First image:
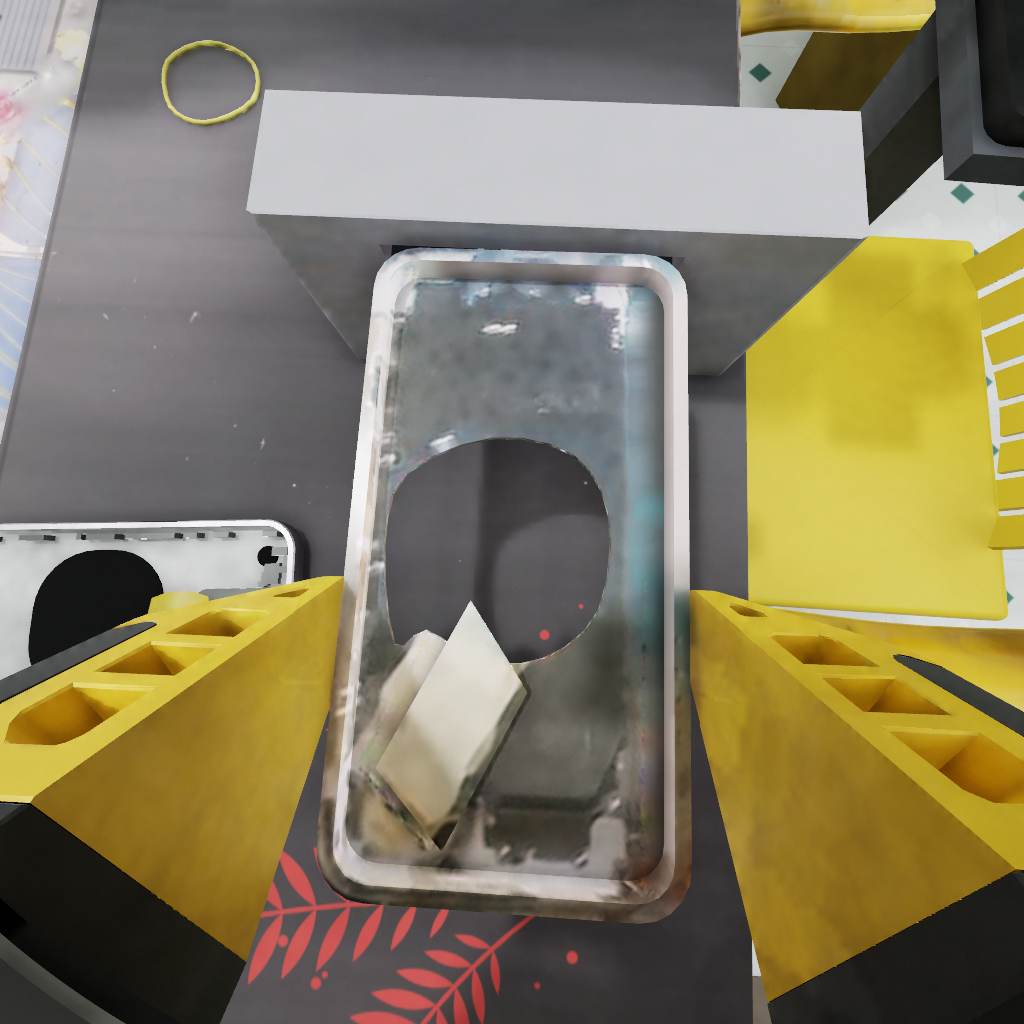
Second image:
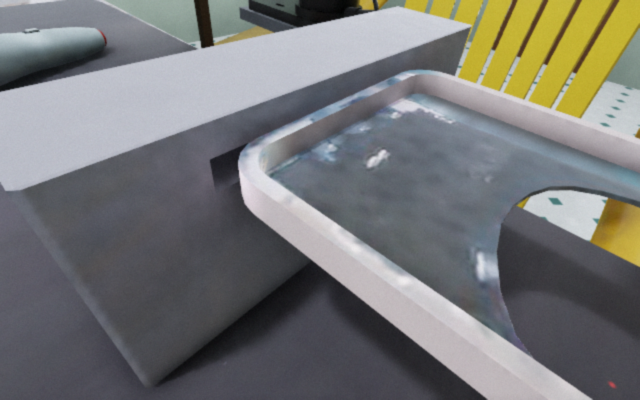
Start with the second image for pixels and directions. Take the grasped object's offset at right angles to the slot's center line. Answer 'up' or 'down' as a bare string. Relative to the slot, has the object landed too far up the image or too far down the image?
up
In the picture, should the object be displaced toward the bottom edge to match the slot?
Yes
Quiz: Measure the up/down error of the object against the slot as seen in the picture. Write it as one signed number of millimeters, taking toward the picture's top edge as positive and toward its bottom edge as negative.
+2.0 mm
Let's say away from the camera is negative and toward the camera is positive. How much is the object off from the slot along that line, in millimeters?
+1.4 mm
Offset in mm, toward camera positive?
1.4 mm
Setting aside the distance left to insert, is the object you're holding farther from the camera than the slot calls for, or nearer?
Nearer
